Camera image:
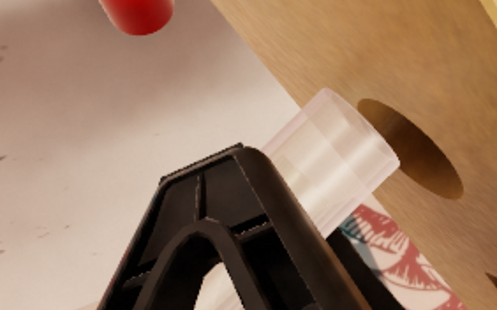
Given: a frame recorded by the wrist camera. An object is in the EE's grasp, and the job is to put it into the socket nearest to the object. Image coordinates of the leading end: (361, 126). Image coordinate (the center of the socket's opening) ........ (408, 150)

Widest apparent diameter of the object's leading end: 108 px
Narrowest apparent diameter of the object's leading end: 15 px
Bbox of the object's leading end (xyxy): [323, 86, 400, 165]
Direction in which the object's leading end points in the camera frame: [0.70, -0.70, 0.10]
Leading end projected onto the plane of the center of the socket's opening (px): (370, 118)
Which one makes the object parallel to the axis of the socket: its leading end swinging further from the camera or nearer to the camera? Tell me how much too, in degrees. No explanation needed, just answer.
9° further
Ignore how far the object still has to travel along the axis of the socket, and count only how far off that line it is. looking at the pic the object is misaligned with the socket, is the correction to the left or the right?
to the right
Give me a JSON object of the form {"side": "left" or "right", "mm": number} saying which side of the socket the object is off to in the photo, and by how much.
{"side": "left", "mm": 7.0}
